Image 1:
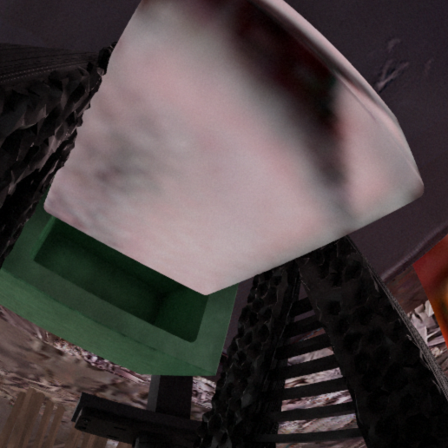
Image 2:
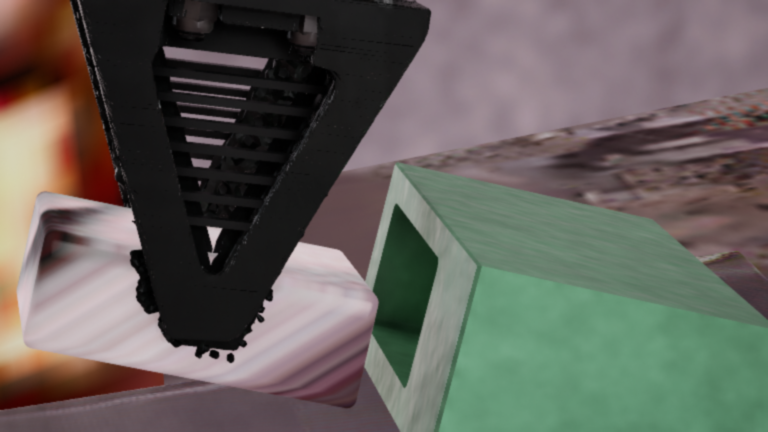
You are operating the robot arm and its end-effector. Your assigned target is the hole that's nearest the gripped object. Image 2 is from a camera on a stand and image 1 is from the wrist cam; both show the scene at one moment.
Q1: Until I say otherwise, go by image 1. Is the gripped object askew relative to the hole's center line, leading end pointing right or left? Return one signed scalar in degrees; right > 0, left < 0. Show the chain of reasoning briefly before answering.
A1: Leading end at (140, 224)
50 mm back along its center line: (258, 117)
If it were straight, that would be at (256, 117)
The difference has a component of 3.7 px right
At about 4.51 px/mm, that's 3.7 / 4.51 = 0.8 mm
Its tail end leans asin(0.8 / 50) = 1° that way, so its leading end points left
Answer: -1
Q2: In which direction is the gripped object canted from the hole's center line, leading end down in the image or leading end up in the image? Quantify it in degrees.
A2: Down, 1°
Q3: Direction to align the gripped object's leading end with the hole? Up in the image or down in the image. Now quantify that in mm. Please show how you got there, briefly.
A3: Leading end at (140, 224), hole at (132, 266)
Gap along the axis ≈ 9.6 mm
Pushed straight in, it lands at (128, 236)
Its miss has a component of 29.4 px up in the image
Scale that way ≈ 2.98 px/mm
Offset = 29.4 / 2.98 = 9.9 mm
Answer: Down, 9.9 mm
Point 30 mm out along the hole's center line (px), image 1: (182, 230)
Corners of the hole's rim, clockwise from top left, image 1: (71, 185), (215, 271), (194, 344), (26, 256)
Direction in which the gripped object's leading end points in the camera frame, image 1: [-0.48, 0.40, 0.78]
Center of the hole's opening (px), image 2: (400, 292)
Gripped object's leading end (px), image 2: (350, 327)
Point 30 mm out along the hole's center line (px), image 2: (263, 262)
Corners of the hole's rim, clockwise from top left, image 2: (395, 201), (439, 259), (405, 390), (364, 321)
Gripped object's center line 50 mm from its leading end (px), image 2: (115, 281)
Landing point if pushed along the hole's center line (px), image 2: (393, 336)
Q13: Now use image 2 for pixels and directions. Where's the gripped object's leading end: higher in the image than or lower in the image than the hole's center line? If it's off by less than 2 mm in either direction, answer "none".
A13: Lower
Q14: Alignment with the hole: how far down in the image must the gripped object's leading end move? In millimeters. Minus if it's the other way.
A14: -9.5
